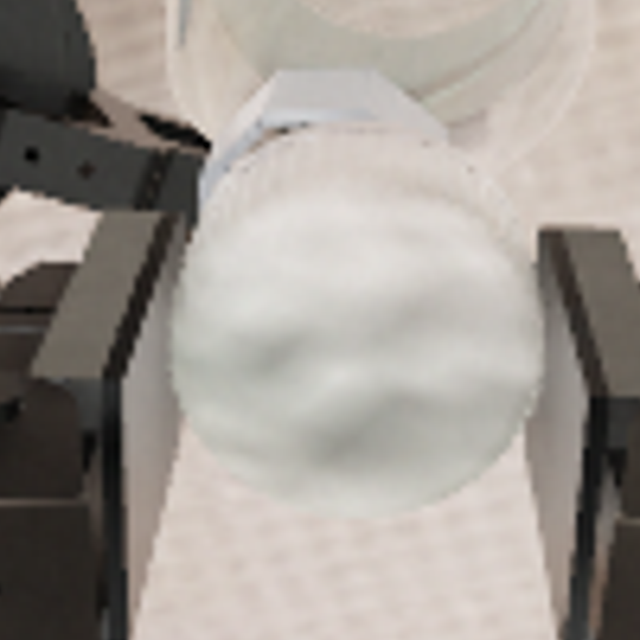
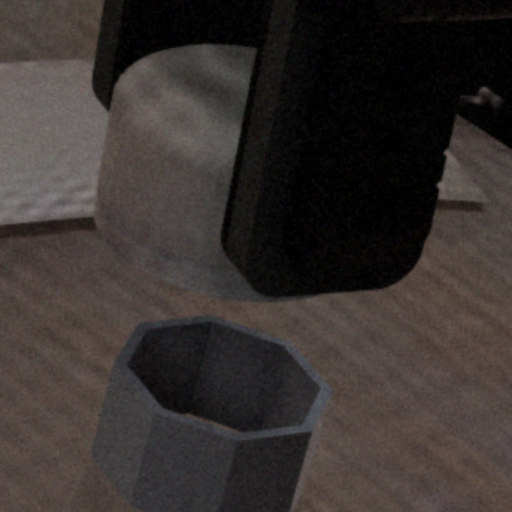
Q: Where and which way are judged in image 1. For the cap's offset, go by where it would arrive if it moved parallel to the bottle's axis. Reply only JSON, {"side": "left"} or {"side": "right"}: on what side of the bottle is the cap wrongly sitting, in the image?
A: {"side": "right"}
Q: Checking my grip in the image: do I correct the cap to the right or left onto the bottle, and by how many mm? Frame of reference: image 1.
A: Left, 4.6 mm
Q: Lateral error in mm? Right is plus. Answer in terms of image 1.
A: 4.6 mm
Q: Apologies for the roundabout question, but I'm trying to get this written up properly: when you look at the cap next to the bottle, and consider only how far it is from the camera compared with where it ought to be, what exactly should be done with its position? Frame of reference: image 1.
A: Move it farther from the camera
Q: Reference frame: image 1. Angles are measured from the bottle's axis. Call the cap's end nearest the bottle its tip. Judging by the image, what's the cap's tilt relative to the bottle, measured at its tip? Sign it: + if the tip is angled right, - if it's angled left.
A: -3°
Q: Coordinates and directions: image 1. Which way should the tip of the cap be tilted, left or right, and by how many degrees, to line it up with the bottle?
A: Right, 3 degrees
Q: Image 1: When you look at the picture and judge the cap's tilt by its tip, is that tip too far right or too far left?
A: The tip is too far left.
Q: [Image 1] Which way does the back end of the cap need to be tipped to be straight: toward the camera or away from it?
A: The back end needs to be tipped away from the camera.
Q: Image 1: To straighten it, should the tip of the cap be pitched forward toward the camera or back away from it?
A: The tip should be pitched forward toward the camera.
